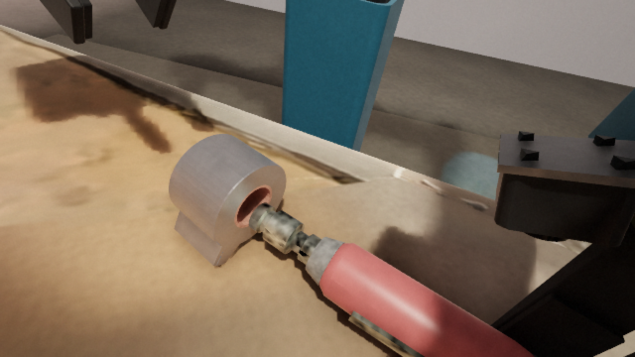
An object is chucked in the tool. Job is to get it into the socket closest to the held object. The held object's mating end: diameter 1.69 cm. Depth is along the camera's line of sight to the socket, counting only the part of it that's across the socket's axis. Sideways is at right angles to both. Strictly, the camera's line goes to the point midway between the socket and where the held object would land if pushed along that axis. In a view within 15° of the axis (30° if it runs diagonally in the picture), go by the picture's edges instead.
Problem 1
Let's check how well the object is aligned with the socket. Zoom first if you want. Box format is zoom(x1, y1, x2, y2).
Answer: zoom(210, 160, 350, 300)
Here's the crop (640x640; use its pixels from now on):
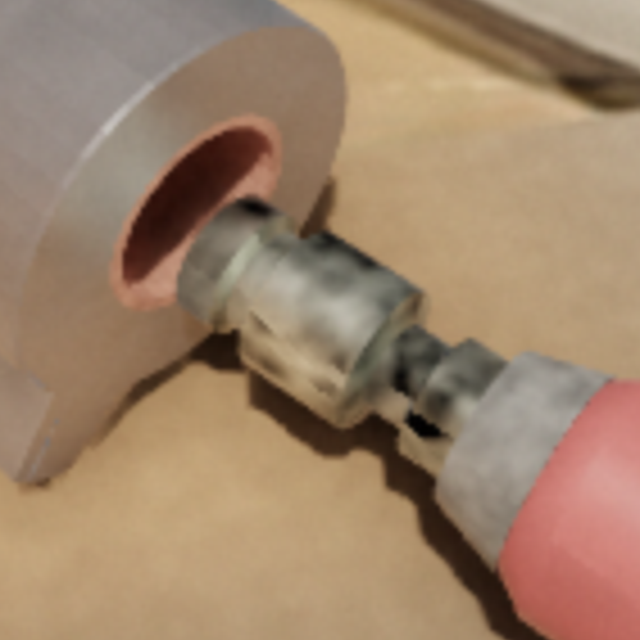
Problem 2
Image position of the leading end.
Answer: (215, 247)
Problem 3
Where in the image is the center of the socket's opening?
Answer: (201, 213)
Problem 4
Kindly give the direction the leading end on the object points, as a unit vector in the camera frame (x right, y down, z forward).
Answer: [-0.83, -0.46, 0.32]
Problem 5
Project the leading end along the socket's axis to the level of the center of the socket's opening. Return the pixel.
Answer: (204, 239)
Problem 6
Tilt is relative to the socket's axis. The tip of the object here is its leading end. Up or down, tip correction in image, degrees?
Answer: Up 3.4°
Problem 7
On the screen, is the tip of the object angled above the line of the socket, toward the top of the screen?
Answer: No
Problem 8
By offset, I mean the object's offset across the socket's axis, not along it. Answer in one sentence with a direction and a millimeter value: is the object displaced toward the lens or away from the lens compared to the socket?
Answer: It is displaced 4.3 mm away from the lens.
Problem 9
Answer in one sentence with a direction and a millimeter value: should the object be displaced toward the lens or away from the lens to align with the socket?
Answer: It should be displaced 4.3 mm toward the lens.
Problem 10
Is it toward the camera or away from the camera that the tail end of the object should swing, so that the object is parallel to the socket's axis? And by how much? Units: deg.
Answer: Toward, 1.7°
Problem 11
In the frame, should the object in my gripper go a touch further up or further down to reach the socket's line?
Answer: up
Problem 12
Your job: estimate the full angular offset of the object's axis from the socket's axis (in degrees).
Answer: 3.8°
